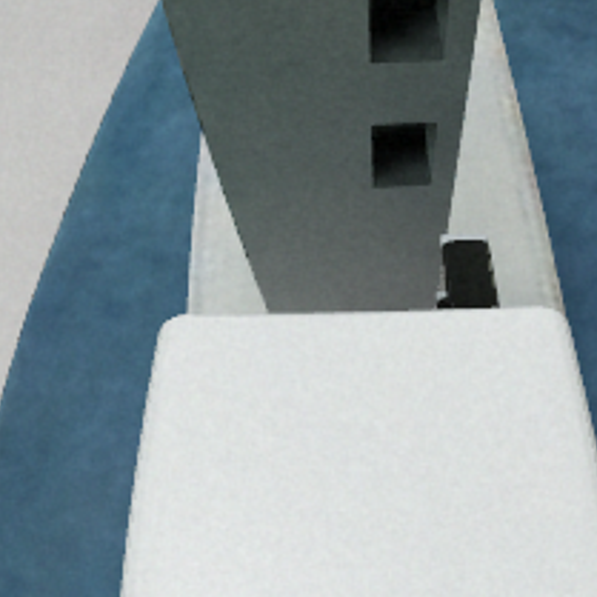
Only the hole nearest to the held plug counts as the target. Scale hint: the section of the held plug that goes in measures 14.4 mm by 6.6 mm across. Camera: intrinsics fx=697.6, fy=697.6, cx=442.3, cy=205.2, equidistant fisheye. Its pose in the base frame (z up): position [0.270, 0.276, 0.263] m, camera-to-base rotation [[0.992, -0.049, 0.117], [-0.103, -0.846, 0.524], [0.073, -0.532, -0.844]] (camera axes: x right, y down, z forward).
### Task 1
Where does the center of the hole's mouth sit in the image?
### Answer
[403, 157]
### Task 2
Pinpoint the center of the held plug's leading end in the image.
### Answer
[460, 265]
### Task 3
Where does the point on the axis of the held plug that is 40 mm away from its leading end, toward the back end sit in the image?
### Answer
[495, 531]
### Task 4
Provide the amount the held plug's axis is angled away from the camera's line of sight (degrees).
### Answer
50.4°
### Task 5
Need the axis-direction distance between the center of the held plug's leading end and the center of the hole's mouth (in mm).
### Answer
26 mm
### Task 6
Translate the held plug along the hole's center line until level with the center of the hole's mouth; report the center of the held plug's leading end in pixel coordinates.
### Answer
[441, 124]
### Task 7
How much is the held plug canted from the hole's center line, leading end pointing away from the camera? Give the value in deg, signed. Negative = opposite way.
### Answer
13.1
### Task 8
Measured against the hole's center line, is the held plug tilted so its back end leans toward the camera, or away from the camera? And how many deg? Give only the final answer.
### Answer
toward, 13.1°
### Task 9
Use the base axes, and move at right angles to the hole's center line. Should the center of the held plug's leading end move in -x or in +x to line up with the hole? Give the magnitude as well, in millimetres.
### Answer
-x, 6 mm
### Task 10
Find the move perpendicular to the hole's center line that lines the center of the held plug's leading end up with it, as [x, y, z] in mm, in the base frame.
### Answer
[-6.1, 0.0, -8.7]
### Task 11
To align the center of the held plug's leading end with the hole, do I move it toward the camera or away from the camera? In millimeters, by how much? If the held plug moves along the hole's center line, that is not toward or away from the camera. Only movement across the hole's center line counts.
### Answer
away, 8 mm
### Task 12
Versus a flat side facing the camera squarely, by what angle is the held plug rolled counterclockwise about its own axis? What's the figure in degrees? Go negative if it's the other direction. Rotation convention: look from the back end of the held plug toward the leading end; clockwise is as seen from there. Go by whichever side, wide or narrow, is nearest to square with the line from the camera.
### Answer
-9.3
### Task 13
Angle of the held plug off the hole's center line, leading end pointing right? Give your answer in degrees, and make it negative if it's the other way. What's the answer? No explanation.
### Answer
0.4
